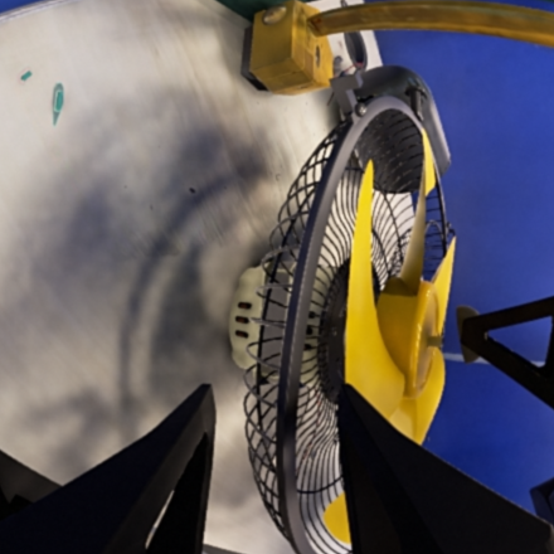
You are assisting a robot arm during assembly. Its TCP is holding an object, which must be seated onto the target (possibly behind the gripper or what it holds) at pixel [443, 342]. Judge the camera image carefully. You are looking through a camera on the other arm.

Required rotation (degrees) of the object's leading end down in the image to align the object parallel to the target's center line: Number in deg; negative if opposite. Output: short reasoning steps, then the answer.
Leading end at (462,335)
10 mm back along its center line: (477,332)
If it were straight, that would be at (477,336)
The difference has a component of 4.6 px up in the image
At about 1.62 px/mm, that's 4.6 / 1.62 = 2.8 mm
Its tail end leans asin(2.8 / 10) = 16° that way, so its leading end points down in the image
So: -16

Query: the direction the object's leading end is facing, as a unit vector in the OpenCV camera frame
[-0.81, 0.23, 0.54]

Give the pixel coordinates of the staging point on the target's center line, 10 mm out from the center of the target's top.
(458,344)

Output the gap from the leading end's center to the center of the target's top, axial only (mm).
11.8 mm

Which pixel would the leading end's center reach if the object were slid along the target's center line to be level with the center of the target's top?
(444,333)

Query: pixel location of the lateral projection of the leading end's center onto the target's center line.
(461,344)
